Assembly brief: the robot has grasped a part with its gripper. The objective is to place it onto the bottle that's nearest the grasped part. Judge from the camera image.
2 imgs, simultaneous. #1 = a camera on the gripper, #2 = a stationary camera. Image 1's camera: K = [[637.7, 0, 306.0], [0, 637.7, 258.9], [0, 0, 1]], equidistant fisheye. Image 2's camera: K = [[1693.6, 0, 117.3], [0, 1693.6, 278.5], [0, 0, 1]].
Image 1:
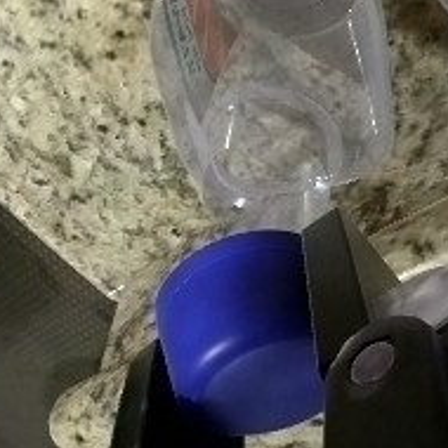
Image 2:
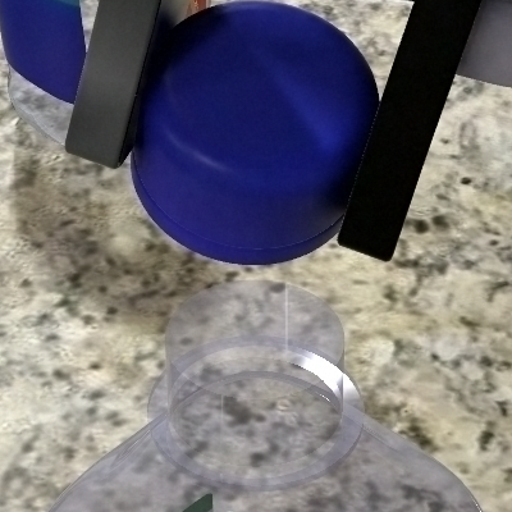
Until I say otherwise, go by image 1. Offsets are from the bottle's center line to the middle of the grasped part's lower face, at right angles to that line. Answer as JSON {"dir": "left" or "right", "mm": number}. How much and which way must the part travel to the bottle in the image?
{"dir": "right", "mm": 1.5}
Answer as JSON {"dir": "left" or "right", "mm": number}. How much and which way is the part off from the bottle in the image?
{"dir": "left", "mm": 1.5}
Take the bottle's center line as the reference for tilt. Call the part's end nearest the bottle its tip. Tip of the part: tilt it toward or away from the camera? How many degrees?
Away, 3°
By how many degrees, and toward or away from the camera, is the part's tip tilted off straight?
3 degrees, toward the camera.
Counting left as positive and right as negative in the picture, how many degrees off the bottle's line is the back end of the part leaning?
-19°
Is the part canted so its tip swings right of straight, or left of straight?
Left
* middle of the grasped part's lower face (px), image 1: (246, 298)
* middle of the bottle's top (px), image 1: (264, 192)
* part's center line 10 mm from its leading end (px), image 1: (264, 346)
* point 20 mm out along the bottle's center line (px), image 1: (259, 259)
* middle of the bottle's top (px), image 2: (254, 336)
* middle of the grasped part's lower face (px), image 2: (245, 167)
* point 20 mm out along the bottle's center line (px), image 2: (253, 227)
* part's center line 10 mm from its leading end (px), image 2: (255, 122)
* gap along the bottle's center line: 29.3 mm
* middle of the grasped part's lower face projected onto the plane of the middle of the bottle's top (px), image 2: (246, 331)
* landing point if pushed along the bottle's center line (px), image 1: (257, 192)
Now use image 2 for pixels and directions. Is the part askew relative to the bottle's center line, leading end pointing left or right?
left
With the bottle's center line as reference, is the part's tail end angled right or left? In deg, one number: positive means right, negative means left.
8
